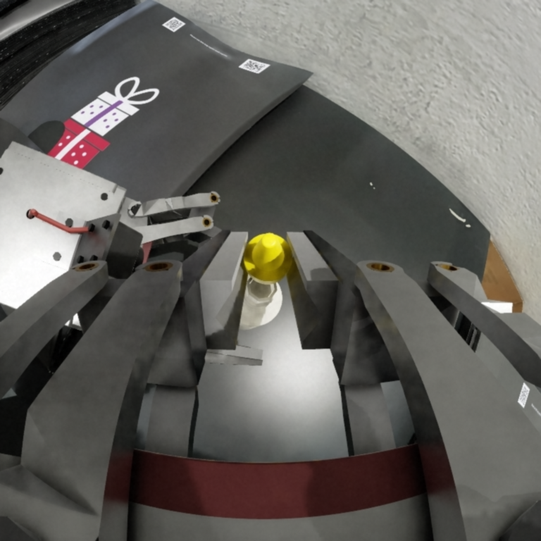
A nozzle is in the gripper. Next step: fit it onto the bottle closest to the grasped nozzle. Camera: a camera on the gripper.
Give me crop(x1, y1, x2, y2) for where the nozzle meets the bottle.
crop(210, 210, 330, 330)
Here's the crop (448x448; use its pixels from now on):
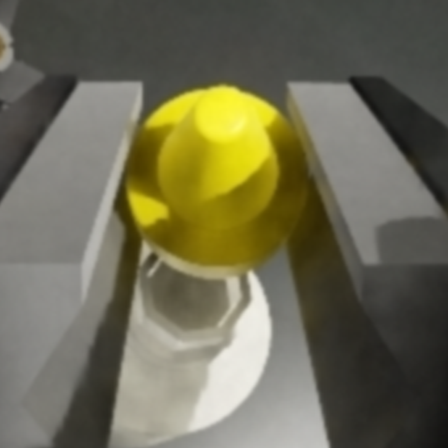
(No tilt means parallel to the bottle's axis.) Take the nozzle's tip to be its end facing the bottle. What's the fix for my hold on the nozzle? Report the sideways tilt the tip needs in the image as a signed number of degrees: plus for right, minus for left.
-8.0°
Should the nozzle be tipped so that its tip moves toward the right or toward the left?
Its tip should move toward the left.
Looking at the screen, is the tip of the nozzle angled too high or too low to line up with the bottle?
Too high
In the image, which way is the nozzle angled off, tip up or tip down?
Tip up
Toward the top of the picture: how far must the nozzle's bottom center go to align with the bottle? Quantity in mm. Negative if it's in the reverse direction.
-8.1
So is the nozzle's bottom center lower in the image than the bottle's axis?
no
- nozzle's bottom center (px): (215, 196)
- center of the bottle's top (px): (195, 285)
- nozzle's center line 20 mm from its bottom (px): (219, 153)
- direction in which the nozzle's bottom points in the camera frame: [-0.03, 0.18, 0.98]
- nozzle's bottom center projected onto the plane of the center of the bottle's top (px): (198, 224)
